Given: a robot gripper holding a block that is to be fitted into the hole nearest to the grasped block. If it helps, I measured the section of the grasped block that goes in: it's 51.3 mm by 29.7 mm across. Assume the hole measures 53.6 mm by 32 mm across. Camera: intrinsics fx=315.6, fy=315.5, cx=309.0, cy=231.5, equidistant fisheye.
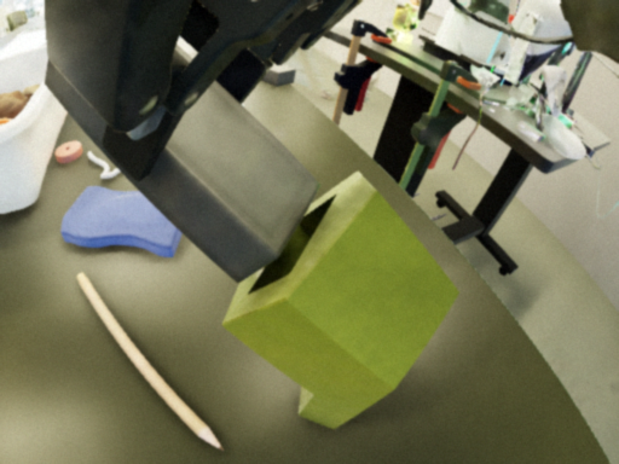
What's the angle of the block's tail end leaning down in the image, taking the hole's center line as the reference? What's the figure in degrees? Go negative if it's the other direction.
+1
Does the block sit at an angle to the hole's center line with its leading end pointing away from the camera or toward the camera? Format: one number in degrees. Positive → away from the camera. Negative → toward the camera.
+1
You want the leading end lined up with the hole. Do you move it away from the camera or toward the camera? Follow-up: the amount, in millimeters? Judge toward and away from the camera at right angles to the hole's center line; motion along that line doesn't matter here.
Can't tell exactly from this view: somewhere between 5.0 mm toward and 6.0 mm away. A closer look or another angle would help.
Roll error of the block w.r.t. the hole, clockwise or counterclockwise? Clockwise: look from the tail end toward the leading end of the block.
counterclockwise
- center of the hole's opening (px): (293, 242)
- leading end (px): (283, 233)
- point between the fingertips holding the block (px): (170, 132)
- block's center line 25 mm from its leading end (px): (239, 191)
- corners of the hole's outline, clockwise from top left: (296, 221), (338, 192), (290, 273), (245, 296)
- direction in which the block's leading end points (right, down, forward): [0.69, 0.68, 0.25]
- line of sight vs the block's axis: 79 deg
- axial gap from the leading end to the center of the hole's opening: 6.7 mm
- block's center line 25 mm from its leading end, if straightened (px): (240, 190)
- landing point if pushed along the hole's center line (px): (294, 244)
